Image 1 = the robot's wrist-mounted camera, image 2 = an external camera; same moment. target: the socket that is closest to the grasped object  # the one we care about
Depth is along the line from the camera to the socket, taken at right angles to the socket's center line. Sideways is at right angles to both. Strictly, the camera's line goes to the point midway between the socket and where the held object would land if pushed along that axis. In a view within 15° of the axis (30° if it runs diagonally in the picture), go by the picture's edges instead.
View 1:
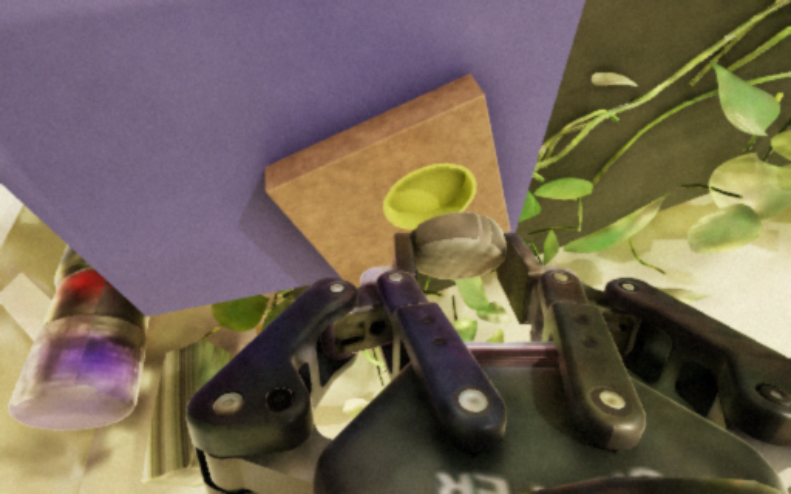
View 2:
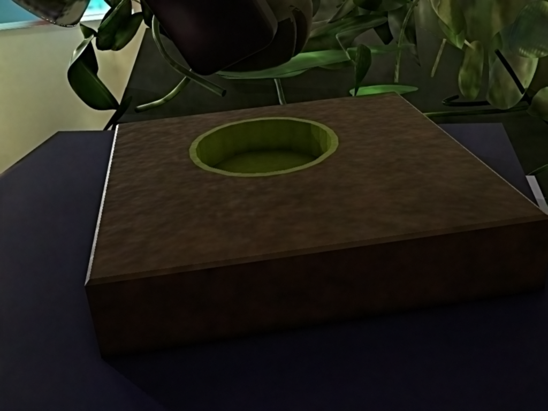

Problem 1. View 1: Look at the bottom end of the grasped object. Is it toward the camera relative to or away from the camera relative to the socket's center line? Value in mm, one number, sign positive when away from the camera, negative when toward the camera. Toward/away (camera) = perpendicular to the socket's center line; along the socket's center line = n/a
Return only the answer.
-3.1
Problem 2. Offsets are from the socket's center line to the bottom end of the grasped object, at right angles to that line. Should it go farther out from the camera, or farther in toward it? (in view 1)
Farther out from the camera, 3.1 mm.
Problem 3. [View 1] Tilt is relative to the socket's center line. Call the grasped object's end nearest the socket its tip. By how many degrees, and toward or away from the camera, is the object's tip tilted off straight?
3 degrees, toward the camera.
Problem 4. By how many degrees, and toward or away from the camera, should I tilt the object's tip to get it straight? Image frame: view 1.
3 degrees, away from the camera.
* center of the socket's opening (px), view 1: (430,199)
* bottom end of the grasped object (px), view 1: (453,232)
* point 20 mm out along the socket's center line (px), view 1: (442,229)
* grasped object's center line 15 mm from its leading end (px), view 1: (456,262)
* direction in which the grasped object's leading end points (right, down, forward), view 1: [-0.01, -0.84, 0.54]
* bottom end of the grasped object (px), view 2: (241,44)
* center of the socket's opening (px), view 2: (263,143)
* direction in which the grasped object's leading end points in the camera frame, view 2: [-0.01, 0.78, 0.62]
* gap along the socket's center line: 26.6 mm
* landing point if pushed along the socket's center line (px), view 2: (250,140)
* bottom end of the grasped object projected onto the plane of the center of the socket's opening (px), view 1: (436,191)
